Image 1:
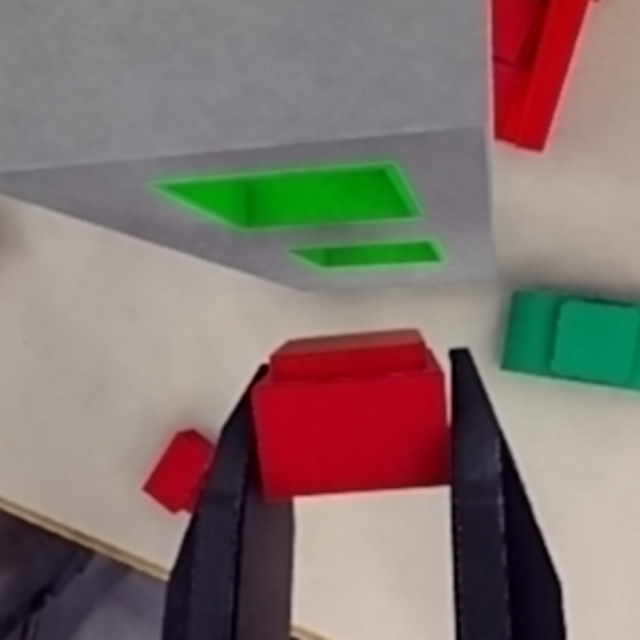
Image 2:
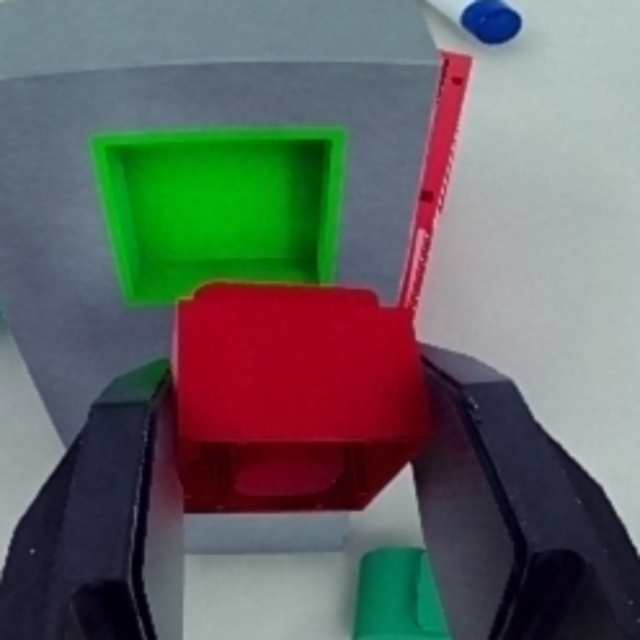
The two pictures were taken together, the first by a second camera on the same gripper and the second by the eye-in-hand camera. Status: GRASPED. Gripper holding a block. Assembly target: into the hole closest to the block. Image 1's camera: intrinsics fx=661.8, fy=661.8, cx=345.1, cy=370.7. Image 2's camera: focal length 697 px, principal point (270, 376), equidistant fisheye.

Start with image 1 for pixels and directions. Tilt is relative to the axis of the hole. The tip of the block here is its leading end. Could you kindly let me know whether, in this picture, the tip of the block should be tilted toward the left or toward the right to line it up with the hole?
The tip should be tilted toward the right.
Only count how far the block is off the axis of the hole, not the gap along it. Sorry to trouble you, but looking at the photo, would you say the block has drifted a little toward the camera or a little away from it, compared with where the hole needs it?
toward
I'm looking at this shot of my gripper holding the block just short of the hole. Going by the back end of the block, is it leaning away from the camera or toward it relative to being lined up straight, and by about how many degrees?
Away from the camera, 8°
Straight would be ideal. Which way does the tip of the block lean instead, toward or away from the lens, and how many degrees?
Toward the lens, 8°
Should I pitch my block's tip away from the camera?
Yes.
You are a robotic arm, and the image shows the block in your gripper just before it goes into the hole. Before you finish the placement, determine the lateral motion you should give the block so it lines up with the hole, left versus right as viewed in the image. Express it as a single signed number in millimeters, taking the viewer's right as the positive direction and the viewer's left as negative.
-8.1 mm
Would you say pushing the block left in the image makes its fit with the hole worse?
No
